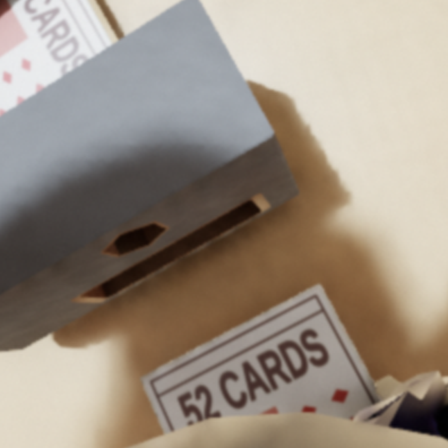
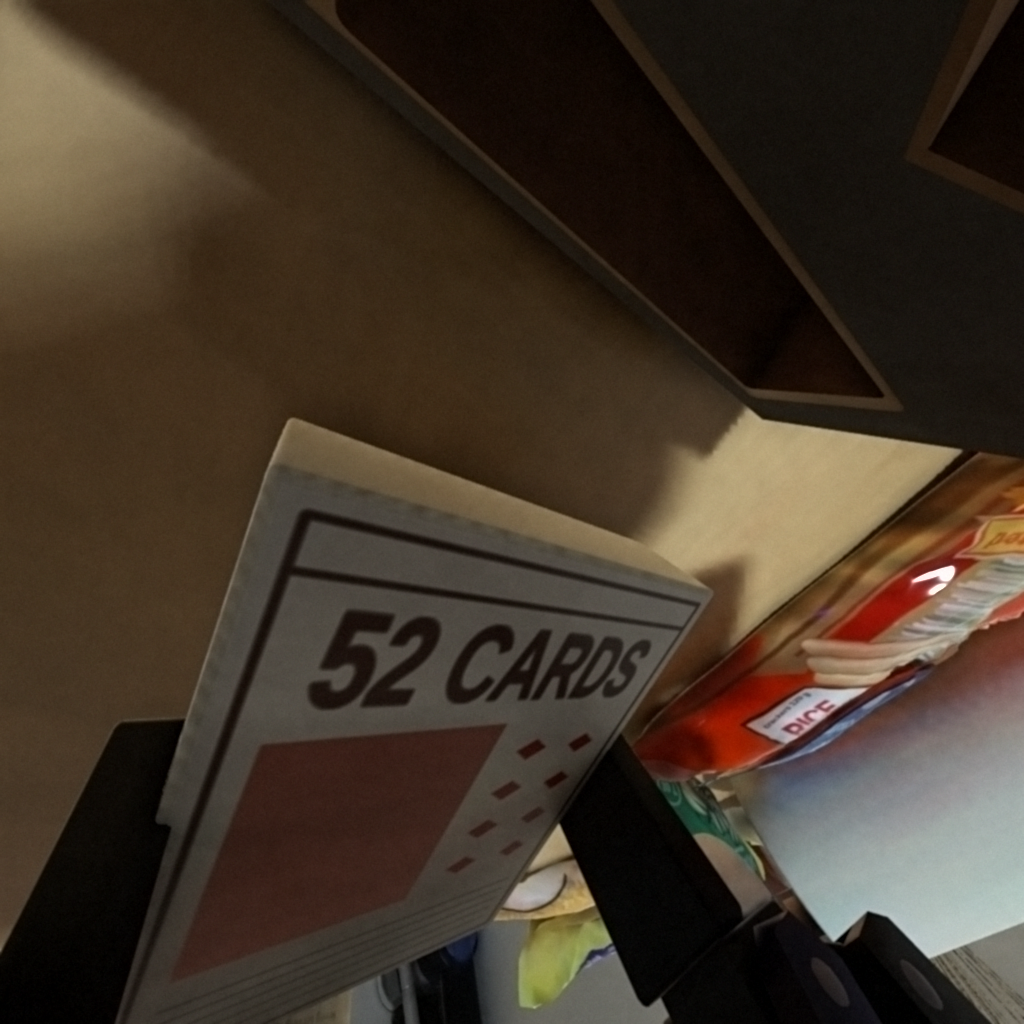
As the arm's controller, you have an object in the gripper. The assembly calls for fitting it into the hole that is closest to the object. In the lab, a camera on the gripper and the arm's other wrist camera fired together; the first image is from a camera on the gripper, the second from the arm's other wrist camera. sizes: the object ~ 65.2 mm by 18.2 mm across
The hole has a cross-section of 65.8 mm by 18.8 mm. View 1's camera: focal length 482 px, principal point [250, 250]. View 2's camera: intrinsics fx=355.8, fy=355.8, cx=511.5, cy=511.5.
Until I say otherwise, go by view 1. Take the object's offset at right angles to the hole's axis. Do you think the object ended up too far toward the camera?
No
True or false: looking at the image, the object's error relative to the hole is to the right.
True
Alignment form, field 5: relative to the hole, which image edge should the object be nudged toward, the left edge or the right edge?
Left edge
